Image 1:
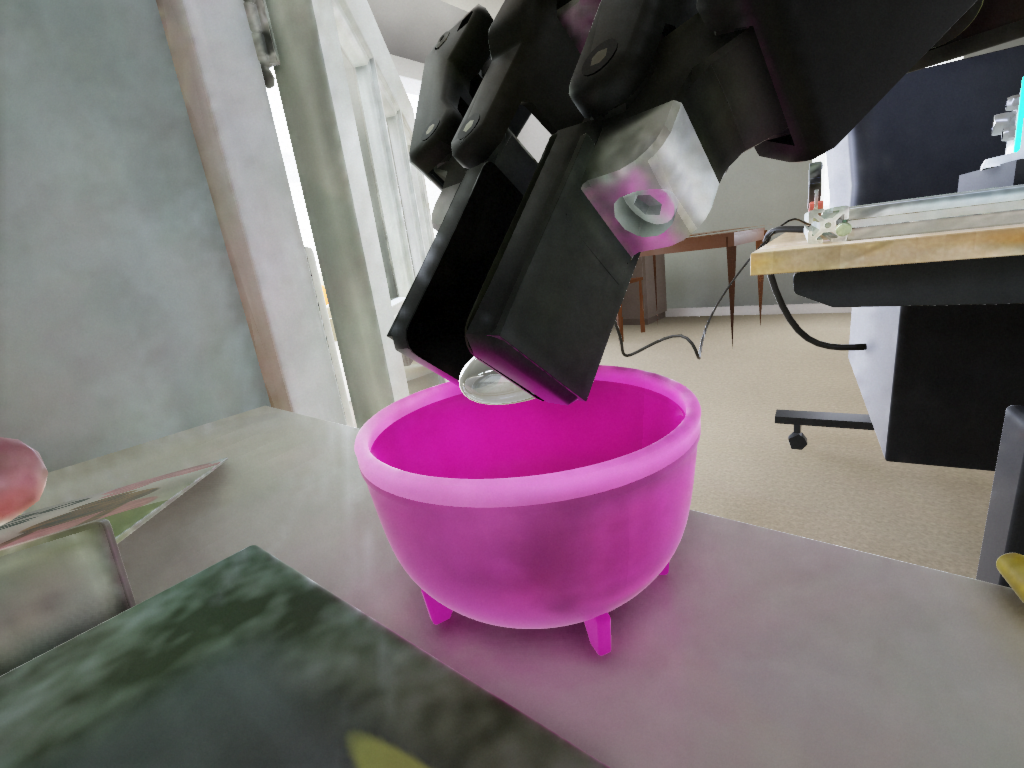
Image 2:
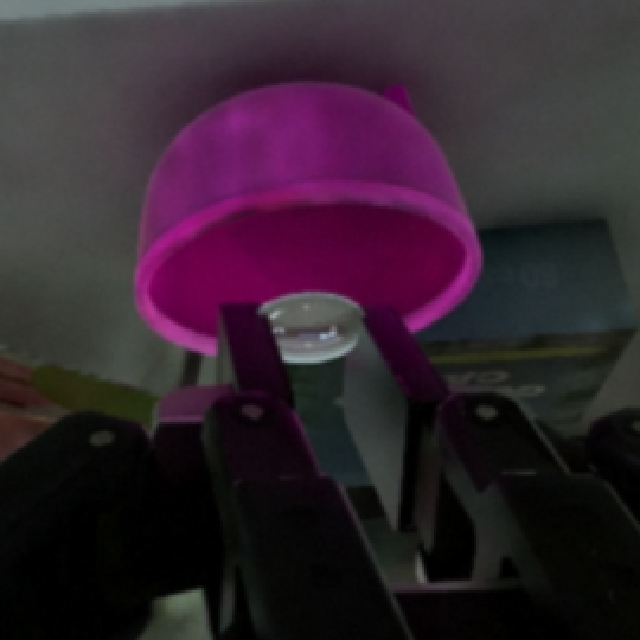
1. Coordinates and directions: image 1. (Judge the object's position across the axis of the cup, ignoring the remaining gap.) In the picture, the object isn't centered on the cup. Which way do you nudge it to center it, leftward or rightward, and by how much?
Rightward, 0.7 mm
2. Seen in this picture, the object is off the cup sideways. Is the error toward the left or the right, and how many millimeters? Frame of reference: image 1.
Toward the left, 0.7 mm
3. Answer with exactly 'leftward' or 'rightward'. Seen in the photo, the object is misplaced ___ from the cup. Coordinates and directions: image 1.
leftward
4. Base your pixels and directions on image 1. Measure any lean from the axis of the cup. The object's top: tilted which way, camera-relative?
Toward the camera.
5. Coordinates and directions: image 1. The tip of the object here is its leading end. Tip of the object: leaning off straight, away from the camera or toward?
Away
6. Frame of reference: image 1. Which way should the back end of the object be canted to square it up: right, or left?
It should be canted right.
